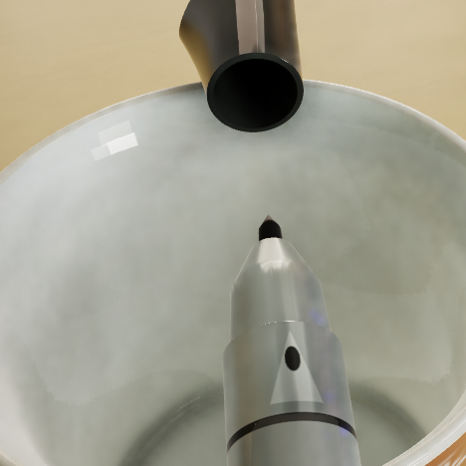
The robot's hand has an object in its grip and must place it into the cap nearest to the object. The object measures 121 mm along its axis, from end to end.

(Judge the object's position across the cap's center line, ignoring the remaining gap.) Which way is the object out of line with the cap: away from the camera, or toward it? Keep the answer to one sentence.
It is out of line toward the camera.
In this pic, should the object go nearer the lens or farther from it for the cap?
Farther
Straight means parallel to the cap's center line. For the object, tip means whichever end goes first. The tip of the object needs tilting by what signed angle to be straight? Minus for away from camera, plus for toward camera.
-4°
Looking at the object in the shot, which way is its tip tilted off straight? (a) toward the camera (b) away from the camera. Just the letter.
a
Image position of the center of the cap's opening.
(255, 94)
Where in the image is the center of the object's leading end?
(268, 214)
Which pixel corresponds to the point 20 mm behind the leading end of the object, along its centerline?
(280, 330)
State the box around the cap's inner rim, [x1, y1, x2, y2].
[213, 58, 297, 127]
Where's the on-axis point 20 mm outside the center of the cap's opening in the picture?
(264, 173)
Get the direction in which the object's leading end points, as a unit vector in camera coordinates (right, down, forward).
[-0.12, -0.80, 0.59]
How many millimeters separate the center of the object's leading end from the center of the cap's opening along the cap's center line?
32.6 mm
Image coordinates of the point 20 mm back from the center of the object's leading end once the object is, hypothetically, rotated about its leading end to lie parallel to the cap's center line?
(279, 323)
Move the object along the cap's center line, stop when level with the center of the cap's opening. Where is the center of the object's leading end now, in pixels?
(253, 77)
